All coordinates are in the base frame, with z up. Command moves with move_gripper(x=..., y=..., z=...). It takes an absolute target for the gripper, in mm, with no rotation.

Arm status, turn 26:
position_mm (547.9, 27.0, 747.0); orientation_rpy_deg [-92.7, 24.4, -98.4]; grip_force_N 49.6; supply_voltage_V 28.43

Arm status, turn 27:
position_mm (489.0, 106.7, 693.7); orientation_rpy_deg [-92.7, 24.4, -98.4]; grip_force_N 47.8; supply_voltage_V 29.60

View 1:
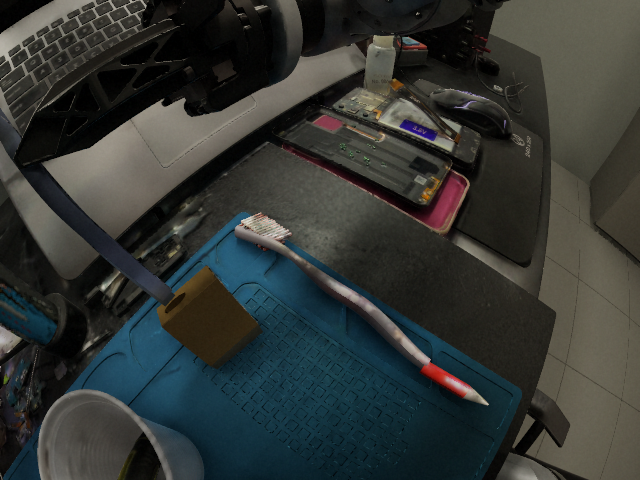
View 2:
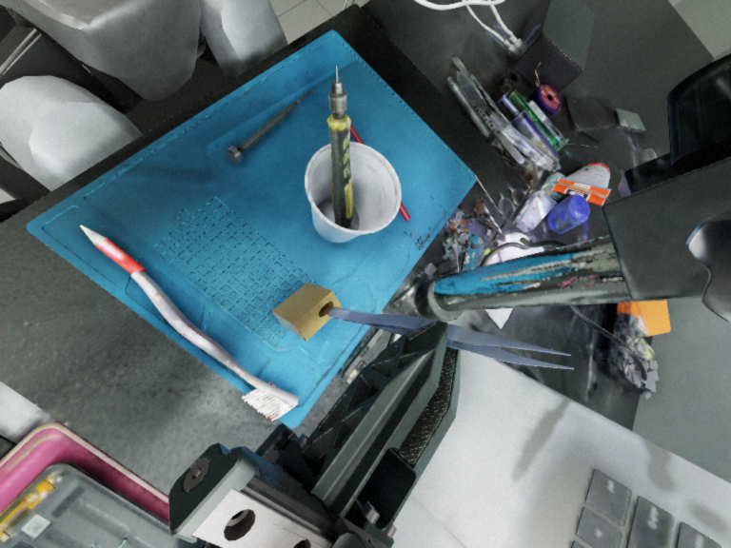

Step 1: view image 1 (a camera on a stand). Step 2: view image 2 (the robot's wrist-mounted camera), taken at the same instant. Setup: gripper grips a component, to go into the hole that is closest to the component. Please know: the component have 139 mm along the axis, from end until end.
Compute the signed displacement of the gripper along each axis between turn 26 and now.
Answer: (-58.9, 79.7, -53.3)
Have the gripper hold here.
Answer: move_gripper(x=489.0, y=106.7, z=693.7)
